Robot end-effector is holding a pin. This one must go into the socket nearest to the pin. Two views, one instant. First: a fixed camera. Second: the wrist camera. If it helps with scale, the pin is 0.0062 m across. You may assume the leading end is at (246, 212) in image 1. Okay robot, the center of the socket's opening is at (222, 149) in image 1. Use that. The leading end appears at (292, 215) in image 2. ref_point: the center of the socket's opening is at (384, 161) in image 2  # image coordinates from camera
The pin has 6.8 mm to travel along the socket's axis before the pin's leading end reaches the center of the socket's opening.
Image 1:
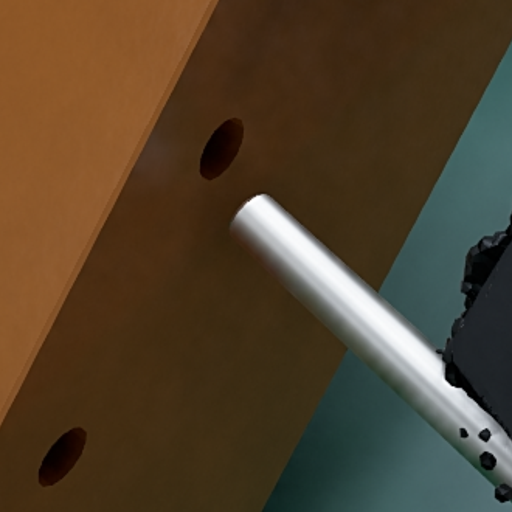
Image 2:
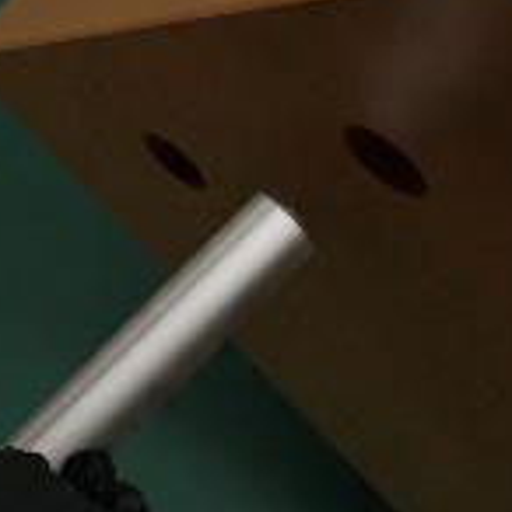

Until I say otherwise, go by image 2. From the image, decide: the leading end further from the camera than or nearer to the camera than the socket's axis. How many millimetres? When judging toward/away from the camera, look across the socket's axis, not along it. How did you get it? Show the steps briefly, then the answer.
Image 2: leading end at (292, 215), socket at (384, 161)
Image 1: leading end at (246, 212), socket at (222, 149)
Let g be the gap along the axis, d the offset away from image 2's camera, and s the offset to the right in image 2
s ≈ -2.7 mm
In image 2 it looks 7.7 mm out along the axis: 0.94 g + 0.34 d = 7.7
In image 1 it looks 4.8 mm across the axis (down is positive): 0.89 d - 0.45 s = 4.8
Solving: g = 6.7 mm, d = 4.0 mm
Answer: 4.0 mm further

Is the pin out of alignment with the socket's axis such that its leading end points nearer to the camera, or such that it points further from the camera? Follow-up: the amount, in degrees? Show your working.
If it were straight, the pin would be seen about 73° from end-on
It's seen about 83° from end-on
Its rear end leans 83 - 73 = 10° further from the camera, so its leading end points nearer to the camera
Answer: 10 degrees nearer
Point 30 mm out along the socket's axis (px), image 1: (453, 282)
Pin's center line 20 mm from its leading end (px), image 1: (380, 336)
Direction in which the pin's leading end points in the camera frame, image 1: [-0.62, -0.57, 0.54]
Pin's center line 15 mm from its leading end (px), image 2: (152, 355)
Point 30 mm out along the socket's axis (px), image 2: (126, 468)
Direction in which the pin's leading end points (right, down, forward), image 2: [0.71, -0.68, 0.19]
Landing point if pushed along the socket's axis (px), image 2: (346, 152)
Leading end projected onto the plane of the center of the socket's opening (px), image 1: (199, 184)

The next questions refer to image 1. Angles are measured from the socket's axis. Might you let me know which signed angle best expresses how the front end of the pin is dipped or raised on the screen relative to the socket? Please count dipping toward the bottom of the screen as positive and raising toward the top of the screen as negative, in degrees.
-11°

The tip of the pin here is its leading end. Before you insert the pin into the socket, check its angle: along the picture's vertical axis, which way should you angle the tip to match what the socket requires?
Down
